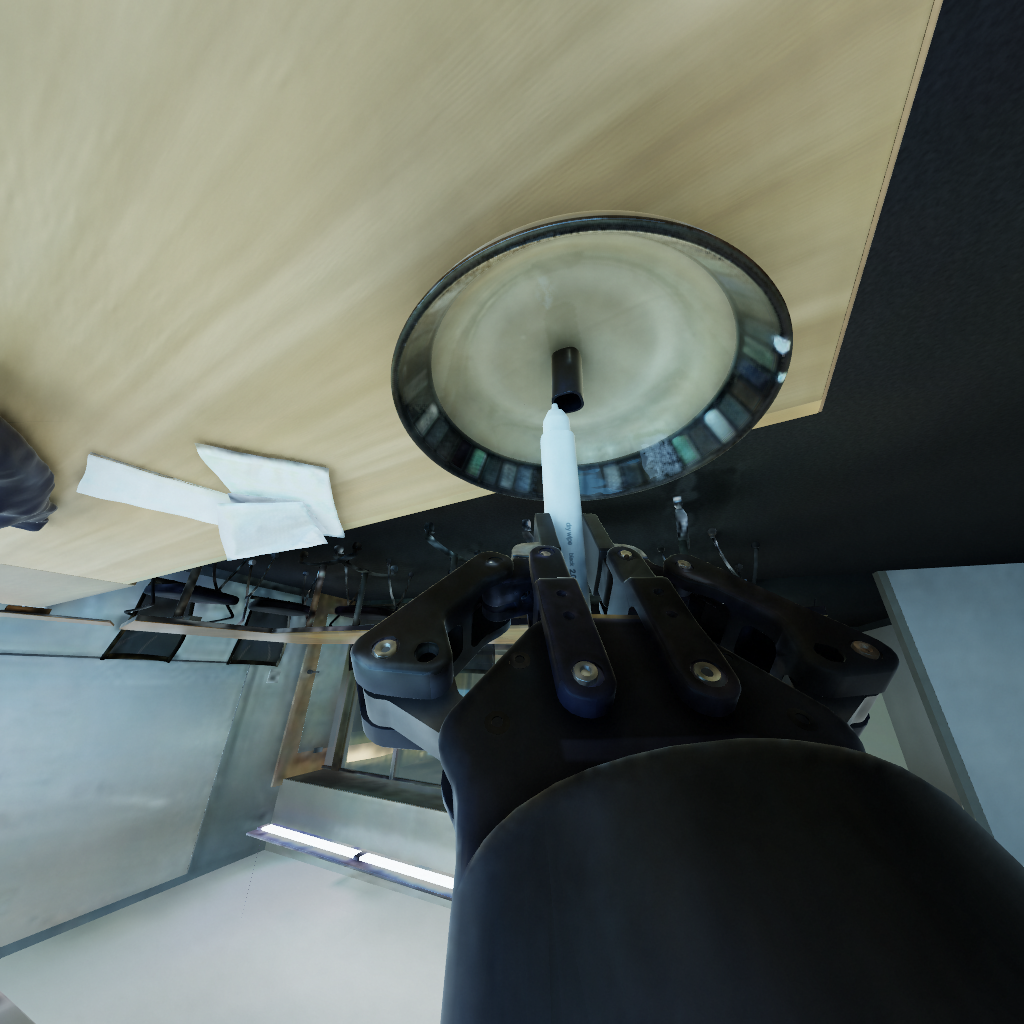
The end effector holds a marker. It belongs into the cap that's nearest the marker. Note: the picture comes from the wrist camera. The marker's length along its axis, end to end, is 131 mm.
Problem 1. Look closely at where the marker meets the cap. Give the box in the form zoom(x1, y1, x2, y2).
zoom(500, 360, 610, 470)
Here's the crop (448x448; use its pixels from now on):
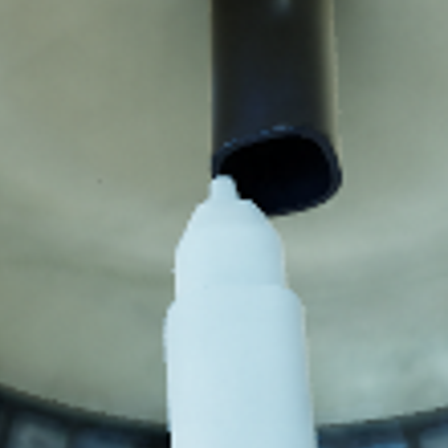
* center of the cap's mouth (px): (276, 175)
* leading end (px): (222, 181)
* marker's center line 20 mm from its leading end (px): (230, 295)
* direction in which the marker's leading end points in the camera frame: [-0.01, -0.90, 0.43]
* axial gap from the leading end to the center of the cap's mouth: 0.0031 m
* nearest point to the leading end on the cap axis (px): (277, 192)
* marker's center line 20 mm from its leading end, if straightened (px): (225, 297)
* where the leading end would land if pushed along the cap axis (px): (221, 163)
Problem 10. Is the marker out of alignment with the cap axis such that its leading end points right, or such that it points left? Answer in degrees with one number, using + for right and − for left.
-2
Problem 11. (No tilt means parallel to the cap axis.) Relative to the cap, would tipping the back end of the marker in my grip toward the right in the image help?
No
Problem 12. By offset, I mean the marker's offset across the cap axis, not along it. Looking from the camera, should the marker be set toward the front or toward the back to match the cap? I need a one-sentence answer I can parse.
It should be set toward the back.
